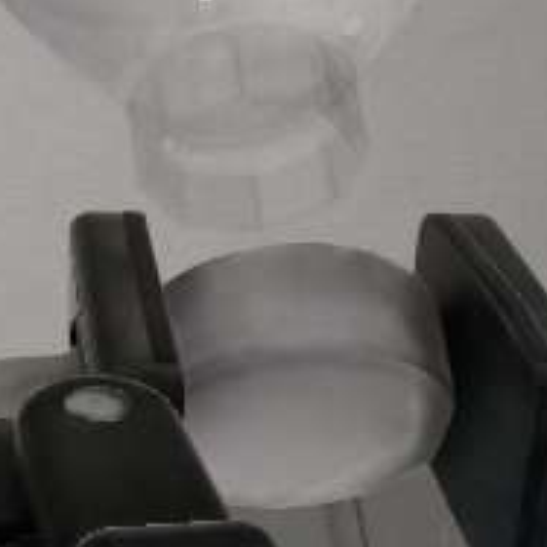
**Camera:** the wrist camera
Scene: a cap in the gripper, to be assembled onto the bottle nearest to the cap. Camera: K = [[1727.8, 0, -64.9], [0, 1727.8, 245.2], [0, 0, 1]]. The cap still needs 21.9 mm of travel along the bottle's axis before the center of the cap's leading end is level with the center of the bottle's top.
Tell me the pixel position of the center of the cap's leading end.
(280, 329)
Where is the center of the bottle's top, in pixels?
(252, 167)
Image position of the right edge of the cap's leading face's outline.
(438, 309)
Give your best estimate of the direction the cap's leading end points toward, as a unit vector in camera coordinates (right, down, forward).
[0.01, -0.80, 0.60]
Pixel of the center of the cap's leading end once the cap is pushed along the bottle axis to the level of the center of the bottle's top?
(252, 152)
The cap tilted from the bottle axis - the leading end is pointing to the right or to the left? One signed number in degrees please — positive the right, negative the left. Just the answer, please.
1
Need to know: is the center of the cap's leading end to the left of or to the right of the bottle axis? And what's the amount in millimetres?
0 mm
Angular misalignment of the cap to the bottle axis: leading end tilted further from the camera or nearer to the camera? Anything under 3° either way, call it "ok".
ok
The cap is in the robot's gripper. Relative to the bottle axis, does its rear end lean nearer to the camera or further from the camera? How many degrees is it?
Nearer, 1°
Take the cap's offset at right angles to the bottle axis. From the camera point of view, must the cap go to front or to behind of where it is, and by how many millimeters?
To behind, 3 mm
